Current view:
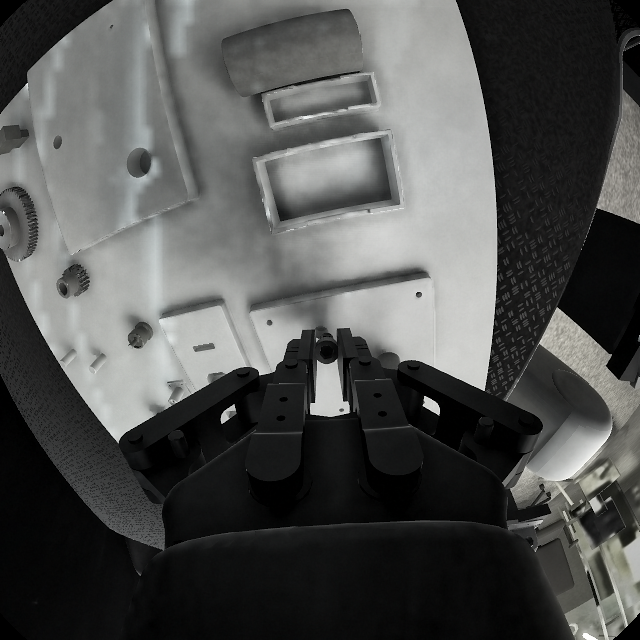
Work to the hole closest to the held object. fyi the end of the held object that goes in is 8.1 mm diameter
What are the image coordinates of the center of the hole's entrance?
[320, 332]
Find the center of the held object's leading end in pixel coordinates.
[326, 339]
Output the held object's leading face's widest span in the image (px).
14 px
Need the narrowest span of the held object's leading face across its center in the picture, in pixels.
13 px
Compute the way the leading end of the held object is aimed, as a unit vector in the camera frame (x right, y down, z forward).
[0.02, -0.17, 0.98]
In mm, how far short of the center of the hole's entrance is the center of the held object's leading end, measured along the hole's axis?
4.0 mm
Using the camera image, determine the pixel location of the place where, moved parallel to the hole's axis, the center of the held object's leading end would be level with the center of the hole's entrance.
[326, 335]
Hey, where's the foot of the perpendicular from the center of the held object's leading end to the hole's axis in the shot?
[320, 336]
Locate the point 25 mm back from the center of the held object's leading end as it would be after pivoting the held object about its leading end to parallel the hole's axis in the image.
[326, 365]
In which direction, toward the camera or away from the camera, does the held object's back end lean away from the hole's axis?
toward
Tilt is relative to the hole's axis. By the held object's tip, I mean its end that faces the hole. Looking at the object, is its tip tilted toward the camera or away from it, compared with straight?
away
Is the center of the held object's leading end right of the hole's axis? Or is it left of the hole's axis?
right
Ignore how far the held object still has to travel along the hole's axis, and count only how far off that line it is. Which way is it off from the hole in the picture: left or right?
Right
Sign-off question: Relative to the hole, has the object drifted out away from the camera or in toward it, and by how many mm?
Out away from the camera, 2.1 mm
